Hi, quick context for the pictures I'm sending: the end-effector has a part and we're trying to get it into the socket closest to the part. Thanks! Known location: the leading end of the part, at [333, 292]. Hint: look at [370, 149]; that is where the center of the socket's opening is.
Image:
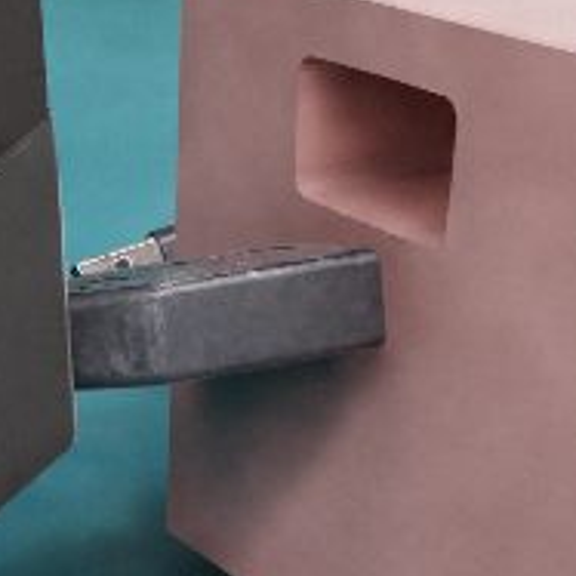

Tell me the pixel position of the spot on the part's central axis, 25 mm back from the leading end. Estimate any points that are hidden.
[95, 331]
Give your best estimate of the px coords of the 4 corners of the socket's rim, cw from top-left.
[300, 51], [458, 98], [446, 255], [293, 194]
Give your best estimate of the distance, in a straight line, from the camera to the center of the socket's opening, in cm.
18.8 cm
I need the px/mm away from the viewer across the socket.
6.9
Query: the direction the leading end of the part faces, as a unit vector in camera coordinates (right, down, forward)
[0.92, -0.15, 0.36]
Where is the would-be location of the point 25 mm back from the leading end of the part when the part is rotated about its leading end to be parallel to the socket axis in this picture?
[103, 336]
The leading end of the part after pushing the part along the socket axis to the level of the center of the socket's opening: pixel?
[345, 290]
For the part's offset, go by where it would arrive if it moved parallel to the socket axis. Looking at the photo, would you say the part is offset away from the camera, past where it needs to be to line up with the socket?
Yes
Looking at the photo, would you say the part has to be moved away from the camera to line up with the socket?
No
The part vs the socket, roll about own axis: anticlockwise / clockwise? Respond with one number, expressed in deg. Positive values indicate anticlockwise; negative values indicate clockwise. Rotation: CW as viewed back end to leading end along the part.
14
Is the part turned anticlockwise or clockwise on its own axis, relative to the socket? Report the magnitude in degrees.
Anticlockwise, 14 deg
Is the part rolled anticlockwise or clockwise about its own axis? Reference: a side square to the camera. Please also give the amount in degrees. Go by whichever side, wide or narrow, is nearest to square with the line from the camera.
Clockwise, 8 deg
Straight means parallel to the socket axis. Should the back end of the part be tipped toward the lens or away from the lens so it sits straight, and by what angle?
Toward the lens, 3°
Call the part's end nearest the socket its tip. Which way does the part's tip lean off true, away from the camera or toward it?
Toward
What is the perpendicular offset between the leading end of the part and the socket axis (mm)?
14.3 mm
